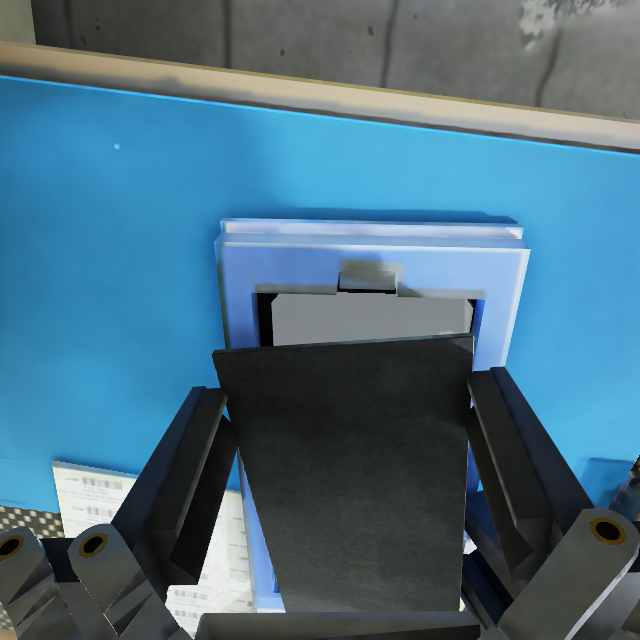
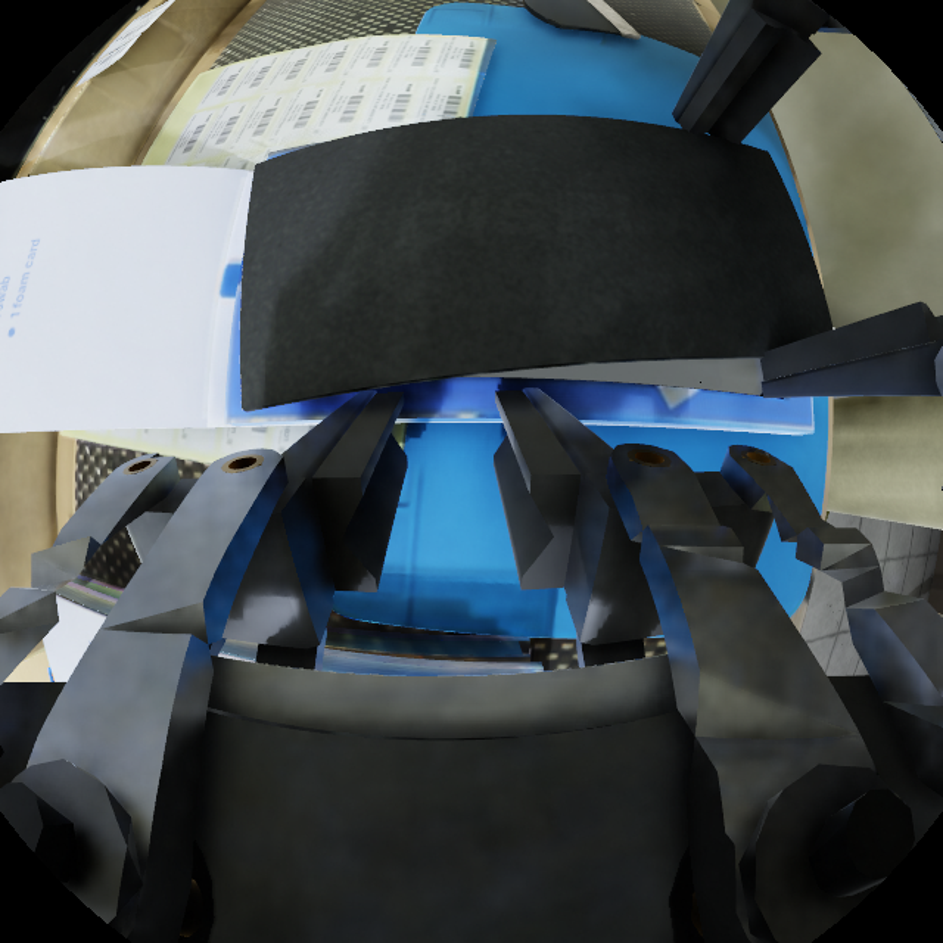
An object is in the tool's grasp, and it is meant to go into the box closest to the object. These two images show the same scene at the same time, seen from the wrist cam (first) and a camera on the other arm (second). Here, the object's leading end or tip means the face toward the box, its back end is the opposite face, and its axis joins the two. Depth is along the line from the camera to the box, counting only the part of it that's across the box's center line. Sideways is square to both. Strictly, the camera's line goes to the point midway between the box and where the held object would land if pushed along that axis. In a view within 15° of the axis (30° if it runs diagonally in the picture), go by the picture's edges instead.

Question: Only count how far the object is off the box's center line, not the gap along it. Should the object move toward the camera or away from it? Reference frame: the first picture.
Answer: toward
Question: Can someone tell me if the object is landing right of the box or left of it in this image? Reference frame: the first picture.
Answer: It's landing right of it.
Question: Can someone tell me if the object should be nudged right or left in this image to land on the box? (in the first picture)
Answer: It should be nudged left.
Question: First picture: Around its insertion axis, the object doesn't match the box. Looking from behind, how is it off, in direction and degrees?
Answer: Counter-clockwise by 6.8°
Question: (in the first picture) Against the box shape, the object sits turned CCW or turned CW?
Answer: CCW
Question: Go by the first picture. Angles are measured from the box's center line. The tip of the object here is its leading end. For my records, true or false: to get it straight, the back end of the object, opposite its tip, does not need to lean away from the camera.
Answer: True
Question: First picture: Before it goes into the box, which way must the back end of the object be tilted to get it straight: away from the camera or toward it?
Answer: The back end must be tilted 2.6° toward the camera.
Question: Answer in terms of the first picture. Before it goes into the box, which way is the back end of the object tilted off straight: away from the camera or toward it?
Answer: The back end is tilted 2.6° away from the camera.
